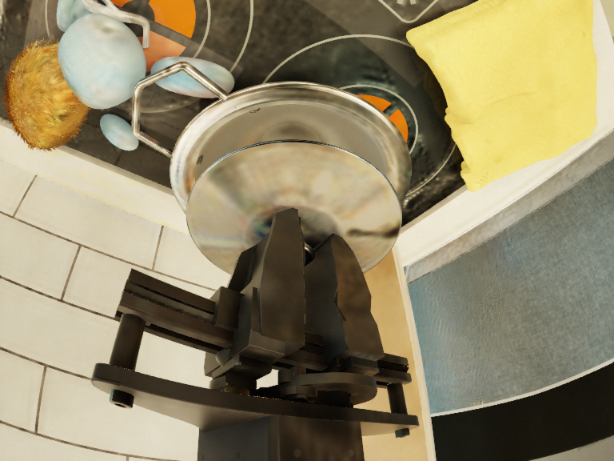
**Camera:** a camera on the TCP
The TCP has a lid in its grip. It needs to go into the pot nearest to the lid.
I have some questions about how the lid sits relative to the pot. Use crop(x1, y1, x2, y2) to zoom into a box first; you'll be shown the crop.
crop(100, 0, 470, 370)
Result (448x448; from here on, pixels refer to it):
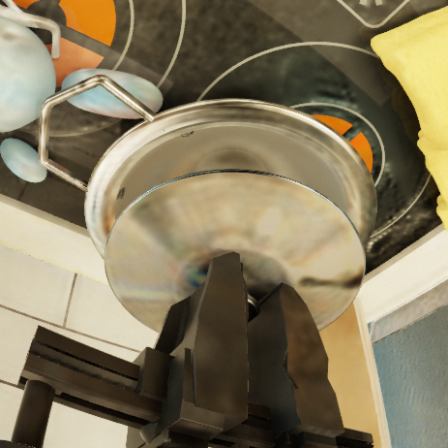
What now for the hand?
Tilt the lid's back end 2° right and 5° away from the camera, pivoting on its leading end. Move the lid 0.6 mm left. Then push it straight in.
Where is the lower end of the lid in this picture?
(234, 281)
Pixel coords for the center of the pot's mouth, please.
(231, 235)
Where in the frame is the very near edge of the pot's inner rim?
(229, 123)
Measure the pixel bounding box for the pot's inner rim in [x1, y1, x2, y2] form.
[104, 124, 356, 303]
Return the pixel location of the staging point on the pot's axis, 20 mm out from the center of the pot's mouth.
(232, 281)
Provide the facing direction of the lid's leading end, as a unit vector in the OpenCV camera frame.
[-0.01, -0.75, 0.66]
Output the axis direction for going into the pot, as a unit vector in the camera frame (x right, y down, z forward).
[-0.04, -0.80, 0.59]
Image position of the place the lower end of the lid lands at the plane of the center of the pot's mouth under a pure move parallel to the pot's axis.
(233, 234)
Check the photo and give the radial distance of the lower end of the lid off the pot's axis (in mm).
0.6 mm
